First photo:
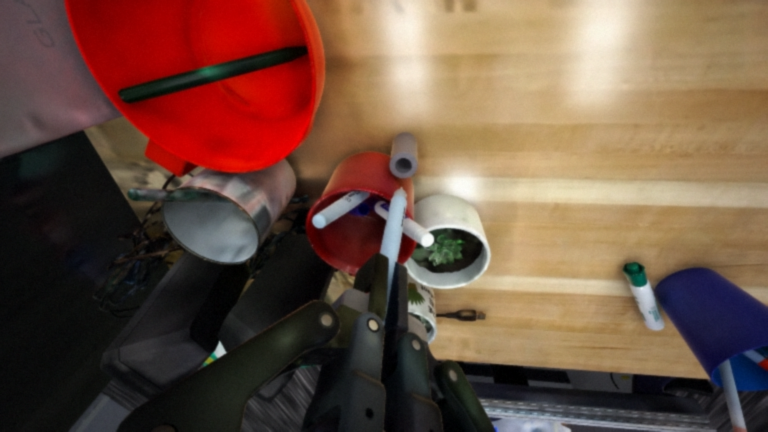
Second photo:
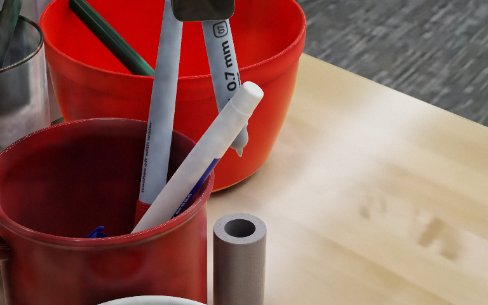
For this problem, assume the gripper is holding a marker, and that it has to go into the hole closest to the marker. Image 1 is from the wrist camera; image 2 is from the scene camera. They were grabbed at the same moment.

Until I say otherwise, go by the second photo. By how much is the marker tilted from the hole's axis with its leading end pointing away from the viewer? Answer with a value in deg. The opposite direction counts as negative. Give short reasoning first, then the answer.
If it were straight, the marker would be seen about 58° from end-on
It's seen about 55° from end-on
Its tail end leans 58 - 55 = 3° toward the viewer, so its leading end points away from the viewer
Answer: 3
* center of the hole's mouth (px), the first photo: (403, 165)
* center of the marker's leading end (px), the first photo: (401, 187)
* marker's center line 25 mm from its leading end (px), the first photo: (396, 212)
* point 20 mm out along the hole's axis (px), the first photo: (402, 177)
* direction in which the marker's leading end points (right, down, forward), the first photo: [0.16, -0.69, 0.71]
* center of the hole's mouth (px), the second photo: (239, 228)
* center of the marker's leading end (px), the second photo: (240, 156)
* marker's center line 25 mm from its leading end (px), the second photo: (230, 103)
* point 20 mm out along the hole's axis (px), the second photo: (240, 188)
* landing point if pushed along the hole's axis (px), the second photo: (239, 227)
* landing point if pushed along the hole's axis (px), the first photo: (403, 165)
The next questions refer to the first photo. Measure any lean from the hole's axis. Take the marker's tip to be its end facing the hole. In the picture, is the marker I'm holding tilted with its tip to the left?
No
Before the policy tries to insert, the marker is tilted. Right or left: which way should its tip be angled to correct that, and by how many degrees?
Left, 4 degrees
